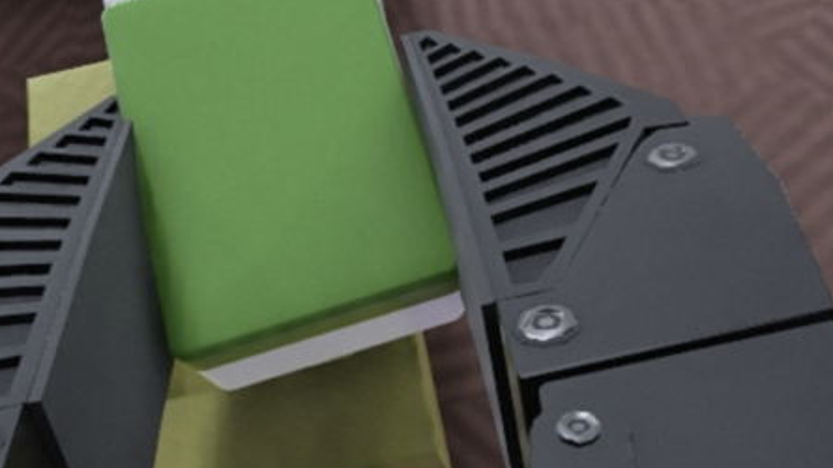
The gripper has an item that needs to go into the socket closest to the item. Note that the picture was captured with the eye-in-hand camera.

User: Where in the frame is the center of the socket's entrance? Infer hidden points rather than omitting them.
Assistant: [221, 228]
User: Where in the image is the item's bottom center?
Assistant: [302, 194]
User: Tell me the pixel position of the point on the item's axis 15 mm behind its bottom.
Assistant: [284, 157]
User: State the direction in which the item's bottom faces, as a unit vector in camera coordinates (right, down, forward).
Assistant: [0.04, 0.39, 0.92]
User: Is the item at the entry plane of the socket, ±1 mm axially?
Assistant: no
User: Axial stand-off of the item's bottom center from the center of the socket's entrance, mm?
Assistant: 12.9 mm
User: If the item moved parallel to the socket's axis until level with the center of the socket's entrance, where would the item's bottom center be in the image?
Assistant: [319, 227]
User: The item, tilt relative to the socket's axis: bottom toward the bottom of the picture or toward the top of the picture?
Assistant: up
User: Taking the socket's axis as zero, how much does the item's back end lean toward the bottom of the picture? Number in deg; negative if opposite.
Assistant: 5
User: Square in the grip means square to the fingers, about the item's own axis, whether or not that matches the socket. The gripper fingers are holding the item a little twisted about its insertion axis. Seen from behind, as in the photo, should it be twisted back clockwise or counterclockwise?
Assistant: Clockwise
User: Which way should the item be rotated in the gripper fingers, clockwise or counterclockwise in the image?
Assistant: Clockwise
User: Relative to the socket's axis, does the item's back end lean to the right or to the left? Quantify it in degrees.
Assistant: right, 3 degrees
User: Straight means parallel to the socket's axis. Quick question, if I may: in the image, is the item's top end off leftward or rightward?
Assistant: It is off 3° rightward.
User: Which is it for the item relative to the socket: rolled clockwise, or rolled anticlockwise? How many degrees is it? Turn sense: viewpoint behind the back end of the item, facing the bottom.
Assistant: anticlockwise, 5 degrees
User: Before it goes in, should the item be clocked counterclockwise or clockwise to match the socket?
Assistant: clockwise
